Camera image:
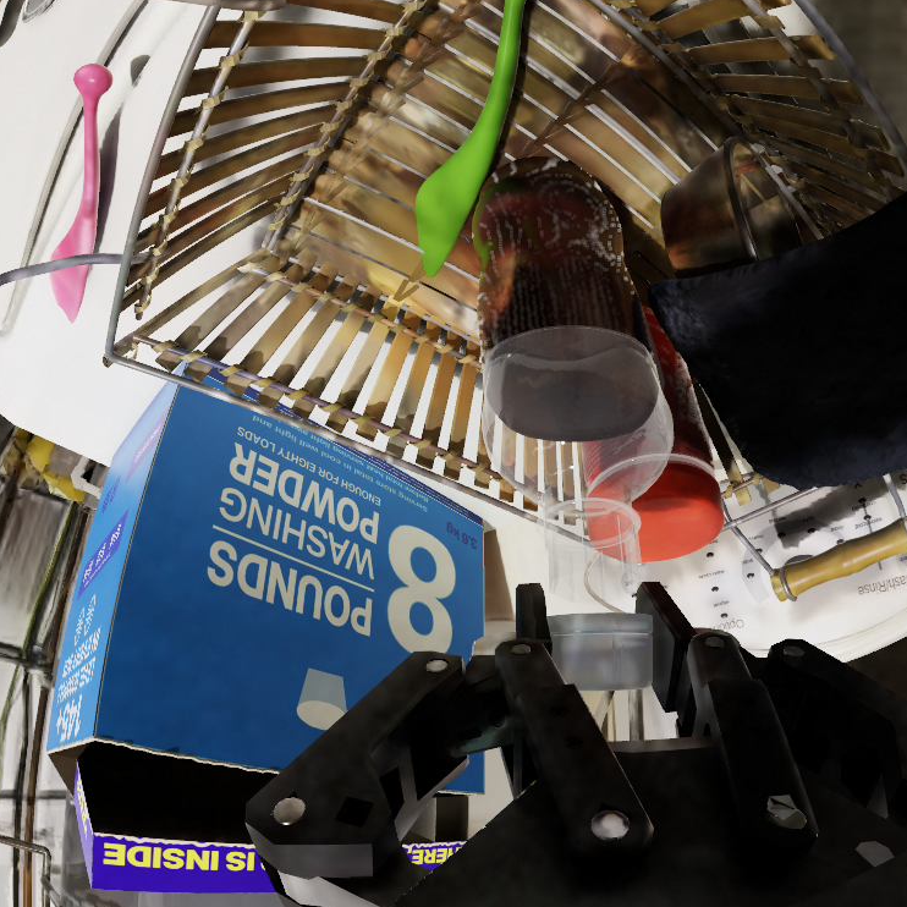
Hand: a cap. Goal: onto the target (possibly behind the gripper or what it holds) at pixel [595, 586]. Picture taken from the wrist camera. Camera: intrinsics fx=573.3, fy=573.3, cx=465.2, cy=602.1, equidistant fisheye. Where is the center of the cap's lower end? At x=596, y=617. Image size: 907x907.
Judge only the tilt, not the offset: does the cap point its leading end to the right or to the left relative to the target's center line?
right
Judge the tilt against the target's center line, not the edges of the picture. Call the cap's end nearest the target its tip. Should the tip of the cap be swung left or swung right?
It should be swung left.
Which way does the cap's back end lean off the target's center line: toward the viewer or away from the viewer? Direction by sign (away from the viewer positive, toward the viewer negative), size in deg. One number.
+15.5
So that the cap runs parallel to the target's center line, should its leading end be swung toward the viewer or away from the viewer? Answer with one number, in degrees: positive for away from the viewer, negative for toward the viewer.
+15.5
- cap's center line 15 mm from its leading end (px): x=597, y=672
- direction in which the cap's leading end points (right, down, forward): [0.00, -0.99, 0.11]
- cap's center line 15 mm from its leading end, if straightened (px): x=599, y=670
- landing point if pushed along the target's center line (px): x=594, y=589
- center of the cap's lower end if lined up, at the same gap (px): x=597, y=615
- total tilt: 15.6°
